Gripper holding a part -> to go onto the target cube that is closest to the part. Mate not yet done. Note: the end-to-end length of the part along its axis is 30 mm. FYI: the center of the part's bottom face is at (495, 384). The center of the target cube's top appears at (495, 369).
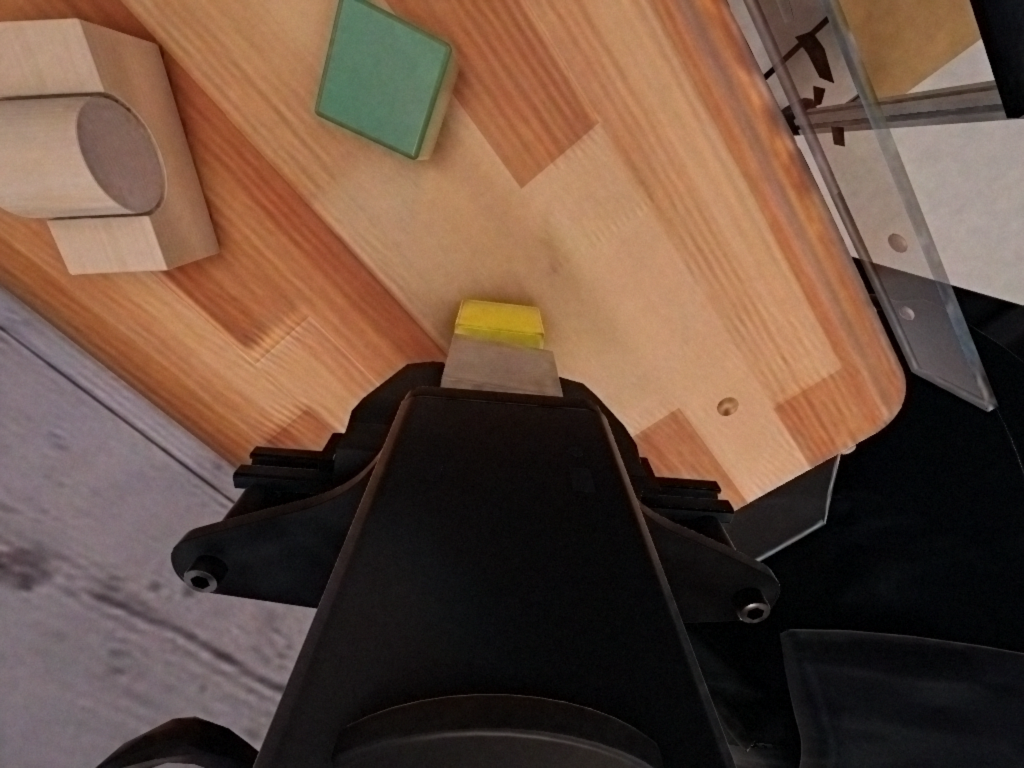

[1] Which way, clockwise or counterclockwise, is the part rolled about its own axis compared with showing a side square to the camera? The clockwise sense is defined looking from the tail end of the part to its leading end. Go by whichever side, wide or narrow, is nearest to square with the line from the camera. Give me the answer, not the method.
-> clockwise

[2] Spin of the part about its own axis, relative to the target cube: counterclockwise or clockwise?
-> clockwise

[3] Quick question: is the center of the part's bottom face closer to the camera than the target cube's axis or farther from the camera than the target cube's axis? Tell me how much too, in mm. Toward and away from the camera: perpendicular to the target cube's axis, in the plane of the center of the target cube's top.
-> 0 mm

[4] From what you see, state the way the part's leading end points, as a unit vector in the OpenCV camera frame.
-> [-0.01, -0.46, 0.89]

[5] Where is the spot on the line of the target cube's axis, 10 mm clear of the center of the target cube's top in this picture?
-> (495, 382)

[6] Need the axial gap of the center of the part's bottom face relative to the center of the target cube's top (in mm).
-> 12

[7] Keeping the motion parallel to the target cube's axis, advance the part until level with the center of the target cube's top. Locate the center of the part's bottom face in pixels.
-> (495, 368)
